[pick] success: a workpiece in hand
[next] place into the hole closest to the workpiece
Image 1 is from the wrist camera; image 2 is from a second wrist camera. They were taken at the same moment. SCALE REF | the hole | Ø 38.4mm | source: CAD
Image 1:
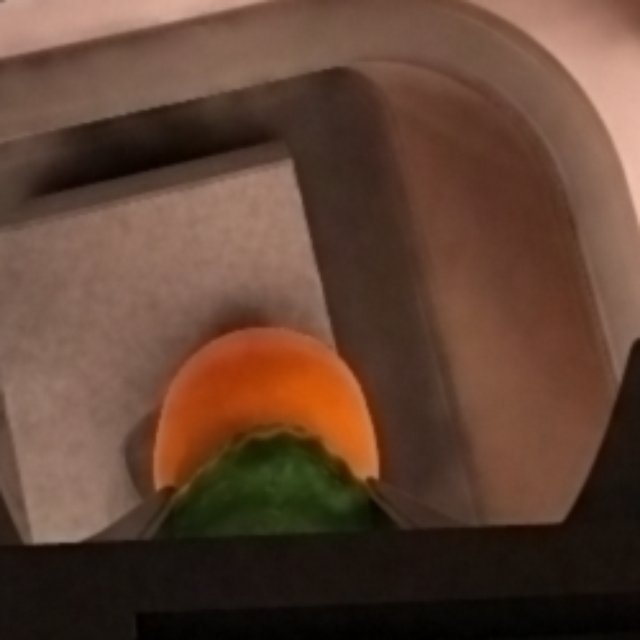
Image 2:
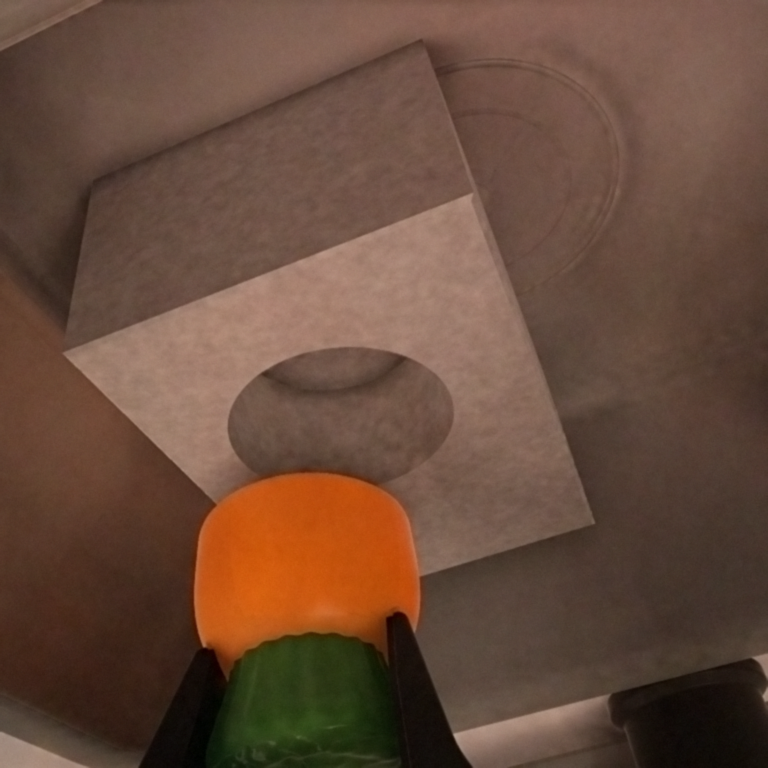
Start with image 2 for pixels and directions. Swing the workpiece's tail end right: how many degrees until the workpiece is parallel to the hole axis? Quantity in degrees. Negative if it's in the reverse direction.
0
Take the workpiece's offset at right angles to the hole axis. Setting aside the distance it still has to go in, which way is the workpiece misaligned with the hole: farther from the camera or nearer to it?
Farther
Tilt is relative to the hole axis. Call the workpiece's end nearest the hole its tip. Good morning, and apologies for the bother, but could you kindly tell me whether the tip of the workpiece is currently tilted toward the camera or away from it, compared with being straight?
Away
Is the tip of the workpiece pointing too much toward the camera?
No
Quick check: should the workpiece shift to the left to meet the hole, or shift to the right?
It should shift to the right.
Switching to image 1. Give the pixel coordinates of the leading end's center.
(264, 429)
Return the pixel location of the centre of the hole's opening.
(208, 498)
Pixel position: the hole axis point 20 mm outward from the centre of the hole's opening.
(203, 553)
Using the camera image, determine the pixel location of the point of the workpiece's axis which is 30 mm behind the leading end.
(267, 519)
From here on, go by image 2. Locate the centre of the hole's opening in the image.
(342, 426)
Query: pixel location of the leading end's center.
(305, 537)
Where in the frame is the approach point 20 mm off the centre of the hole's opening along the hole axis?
(354, 526)
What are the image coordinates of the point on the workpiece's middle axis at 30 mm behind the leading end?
(316, 702)
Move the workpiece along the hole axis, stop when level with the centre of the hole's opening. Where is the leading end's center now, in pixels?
(302, 489)
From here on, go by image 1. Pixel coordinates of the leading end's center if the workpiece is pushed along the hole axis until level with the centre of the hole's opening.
(264, 408)
